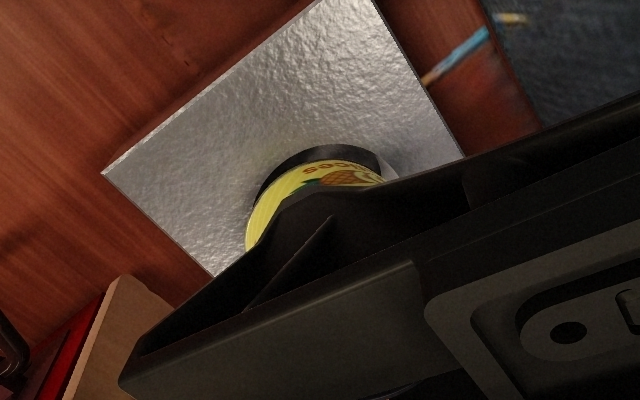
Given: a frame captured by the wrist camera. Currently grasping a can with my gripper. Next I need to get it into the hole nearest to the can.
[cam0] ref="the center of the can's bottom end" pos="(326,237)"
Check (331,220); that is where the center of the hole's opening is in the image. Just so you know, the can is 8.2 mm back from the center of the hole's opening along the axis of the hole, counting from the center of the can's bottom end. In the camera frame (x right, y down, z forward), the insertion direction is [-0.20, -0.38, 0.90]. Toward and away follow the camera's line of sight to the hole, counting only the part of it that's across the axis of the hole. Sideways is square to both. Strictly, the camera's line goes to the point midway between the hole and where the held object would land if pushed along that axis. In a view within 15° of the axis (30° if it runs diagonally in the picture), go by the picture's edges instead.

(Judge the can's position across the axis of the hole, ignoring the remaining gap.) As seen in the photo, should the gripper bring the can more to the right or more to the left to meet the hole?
It should bring it more to the right.
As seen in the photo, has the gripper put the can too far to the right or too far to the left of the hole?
It has put it too far to the left.
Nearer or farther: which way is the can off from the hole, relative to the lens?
Farther
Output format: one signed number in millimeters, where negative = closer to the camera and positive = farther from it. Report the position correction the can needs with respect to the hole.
-1.1
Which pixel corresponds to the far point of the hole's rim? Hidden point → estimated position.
(359,279)
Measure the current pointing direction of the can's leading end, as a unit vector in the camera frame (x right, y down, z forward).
[-0.28, -0.32, 0.91]
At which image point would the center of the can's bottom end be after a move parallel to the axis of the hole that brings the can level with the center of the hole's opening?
(321,228)
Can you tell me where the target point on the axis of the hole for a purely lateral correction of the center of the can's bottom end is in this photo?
(336,229)
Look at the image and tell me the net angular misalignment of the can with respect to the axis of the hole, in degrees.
6°
